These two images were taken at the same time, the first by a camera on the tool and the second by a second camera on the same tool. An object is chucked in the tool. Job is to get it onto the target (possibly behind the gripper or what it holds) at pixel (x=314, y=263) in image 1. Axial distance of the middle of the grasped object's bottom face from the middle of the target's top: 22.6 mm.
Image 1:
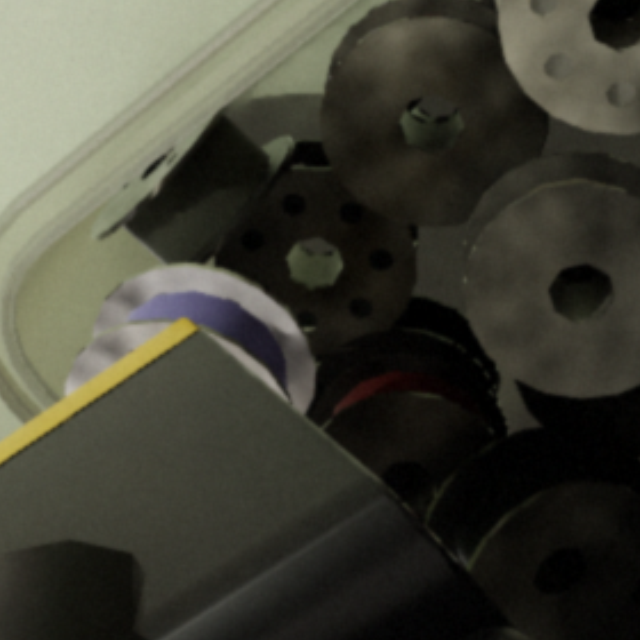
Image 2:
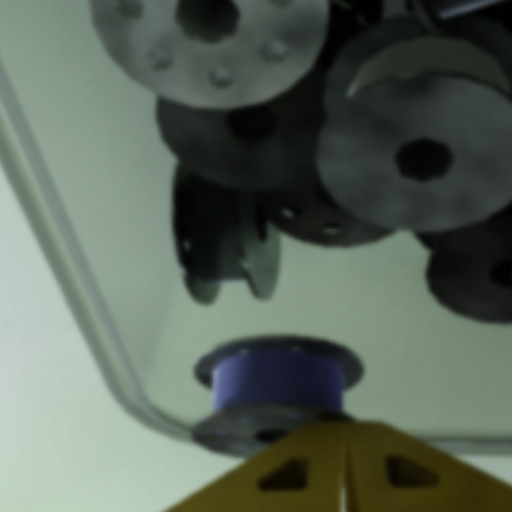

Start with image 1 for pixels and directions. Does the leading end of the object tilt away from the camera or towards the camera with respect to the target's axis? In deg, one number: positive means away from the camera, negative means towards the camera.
-12

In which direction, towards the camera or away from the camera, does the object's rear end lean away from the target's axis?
away

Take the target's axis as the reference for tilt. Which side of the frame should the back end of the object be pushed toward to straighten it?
Right

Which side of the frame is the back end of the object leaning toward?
Left

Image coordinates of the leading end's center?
(203,358)

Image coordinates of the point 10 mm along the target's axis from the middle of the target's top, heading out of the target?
(307,306)

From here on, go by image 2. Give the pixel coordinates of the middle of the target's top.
(336,193)

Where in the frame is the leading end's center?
(278,368)

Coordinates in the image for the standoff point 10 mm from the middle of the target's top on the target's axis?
(330,255)

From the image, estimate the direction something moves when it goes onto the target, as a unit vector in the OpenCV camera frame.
[0.14, -0.87, 0.46]

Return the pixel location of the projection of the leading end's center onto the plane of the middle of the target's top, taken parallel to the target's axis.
(294,227)

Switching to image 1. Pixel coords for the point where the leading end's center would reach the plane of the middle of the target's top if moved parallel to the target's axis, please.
(232,255)

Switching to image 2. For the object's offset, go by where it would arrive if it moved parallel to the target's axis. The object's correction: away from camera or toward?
Toward the camera.

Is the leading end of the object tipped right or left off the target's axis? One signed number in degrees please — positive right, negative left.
-5
